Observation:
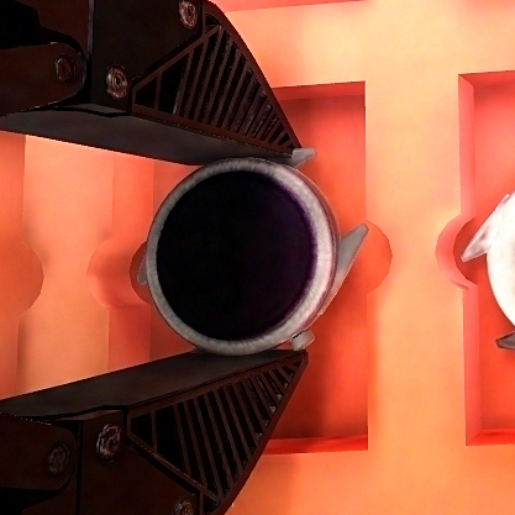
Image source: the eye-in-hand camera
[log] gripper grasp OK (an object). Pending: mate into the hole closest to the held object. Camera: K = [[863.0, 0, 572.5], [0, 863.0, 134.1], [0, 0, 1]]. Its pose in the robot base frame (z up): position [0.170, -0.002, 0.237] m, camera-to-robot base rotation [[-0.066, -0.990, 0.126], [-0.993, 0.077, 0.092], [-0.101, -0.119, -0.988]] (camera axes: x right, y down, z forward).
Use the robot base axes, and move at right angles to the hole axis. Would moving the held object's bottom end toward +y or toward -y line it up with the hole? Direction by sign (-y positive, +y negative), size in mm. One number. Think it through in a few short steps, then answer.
Move toward the bottom of the picture ≈ 2.9 mm, along [-1.00, 0.01, 0.00]
Move further from the camera ≈ 5.4 mm, along [0.01, 1.00, 0.00]
y: 2.9 × 0.01 + 5.4 × 1.0 = 5.4 mm
Final answer: -5.4

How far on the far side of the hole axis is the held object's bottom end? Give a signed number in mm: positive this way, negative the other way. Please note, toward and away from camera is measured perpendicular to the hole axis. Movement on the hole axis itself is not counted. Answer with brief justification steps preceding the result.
Leading end at [257, 254], hole at [237, 268]
Gap along the axis ≈ 1.6 mm
Pushed straight in, it lands at [260, 254]
Its miss has a component of 23.0 px nearer to the camera
Scale that way ≈ 4.29 px/mm
Offset = 23.0 / 4.29 = 5.4 mm
Final answer: -5.4

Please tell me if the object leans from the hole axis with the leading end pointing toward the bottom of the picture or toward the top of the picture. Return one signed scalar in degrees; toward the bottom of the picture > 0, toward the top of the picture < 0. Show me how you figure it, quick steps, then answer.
Leading end at [257, 254]
10 mm back along its center line: [235, 254]
If it were straight, that would be at [235, 255]
The difference has a component of 0.5 px toward the top of the picture
At about 4.79 px/mm, that's 0.5 / 4.79 = 0.1 mm
Its back end leans asin(0.1 / 10) = 1° that way, so its leading end points toward the bottom of the picture
Final answer: +1

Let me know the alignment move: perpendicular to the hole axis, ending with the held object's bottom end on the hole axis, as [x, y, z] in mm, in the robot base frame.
[-2.9, 5.4, 0.0]

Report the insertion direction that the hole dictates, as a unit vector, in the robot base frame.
[0.00, 0.00, -1.00]
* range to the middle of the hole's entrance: 20.9 cm
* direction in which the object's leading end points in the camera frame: [0.09, 0.13, 0.99]
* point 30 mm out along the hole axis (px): [160, 274]
